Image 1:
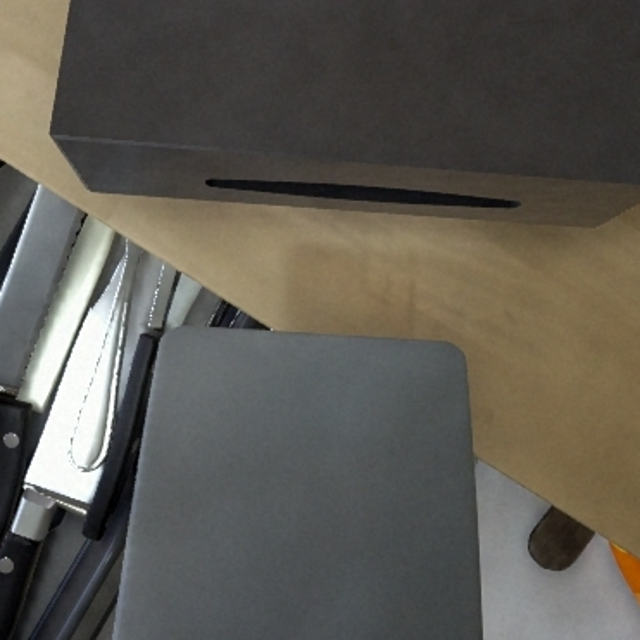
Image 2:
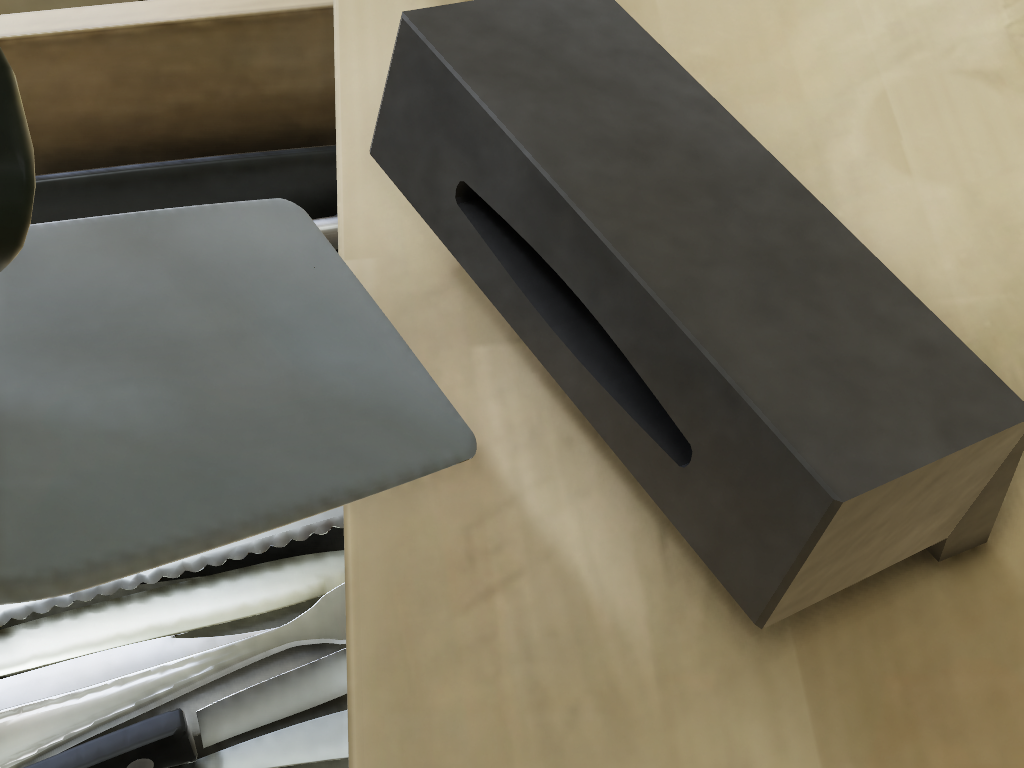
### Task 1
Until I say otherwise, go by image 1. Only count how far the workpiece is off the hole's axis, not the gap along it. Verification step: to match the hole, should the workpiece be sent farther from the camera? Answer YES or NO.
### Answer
YES
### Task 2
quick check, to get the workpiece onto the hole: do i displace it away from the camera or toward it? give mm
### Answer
away from the camera, 2.0 mm
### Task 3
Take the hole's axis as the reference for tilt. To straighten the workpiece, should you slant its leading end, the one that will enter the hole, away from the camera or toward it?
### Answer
toward
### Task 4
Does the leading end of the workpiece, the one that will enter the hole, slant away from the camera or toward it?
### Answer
away
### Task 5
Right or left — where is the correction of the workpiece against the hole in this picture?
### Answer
Right
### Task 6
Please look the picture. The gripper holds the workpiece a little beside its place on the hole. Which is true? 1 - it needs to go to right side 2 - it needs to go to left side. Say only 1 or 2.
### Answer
1
